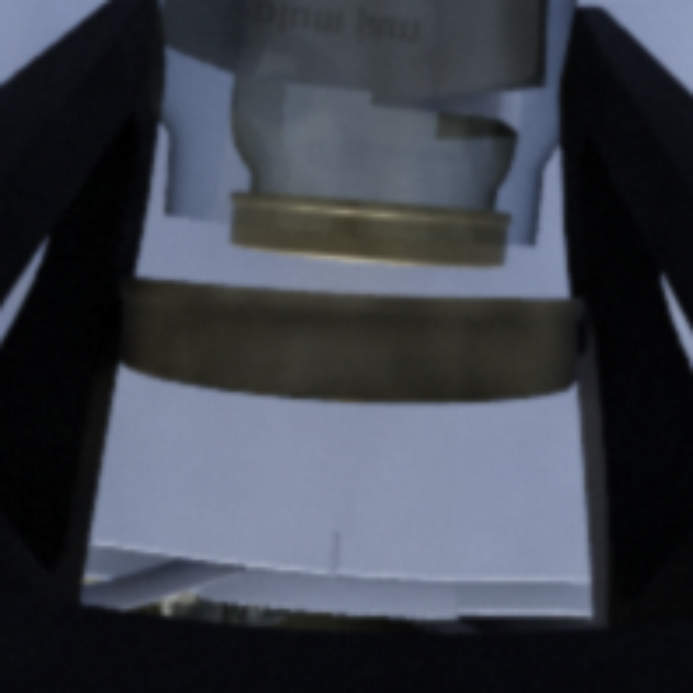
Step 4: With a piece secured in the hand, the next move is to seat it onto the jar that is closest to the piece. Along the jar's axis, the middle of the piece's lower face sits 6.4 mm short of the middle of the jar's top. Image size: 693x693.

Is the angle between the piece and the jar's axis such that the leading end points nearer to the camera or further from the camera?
Further
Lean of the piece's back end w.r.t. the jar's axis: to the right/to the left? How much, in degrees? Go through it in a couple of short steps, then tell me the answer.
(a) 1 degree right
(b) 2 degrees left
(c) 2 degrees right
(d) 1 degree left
Leading end at (351, 295)
10 mm back along its center line: (346, 387)
If it were straight, that would be at (343, 386)
The difference has a component of 3.4 px to the right
At about 9.75 px/mm, that's 3.4 / 9.75 = 0.3 mm
Its back end leans asin(0.3 / 10) = 2° that way, so its leading end points to the left
=> c
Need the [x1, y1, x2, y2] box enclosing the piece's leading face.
[120, 275, 584, 300]
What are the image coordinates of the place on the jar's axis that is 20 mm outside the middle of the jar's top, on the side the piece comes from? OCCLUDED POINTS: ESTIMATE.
(334, 408)
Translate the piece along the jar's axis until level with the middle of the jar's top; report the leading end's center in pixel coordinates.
(356, 236)
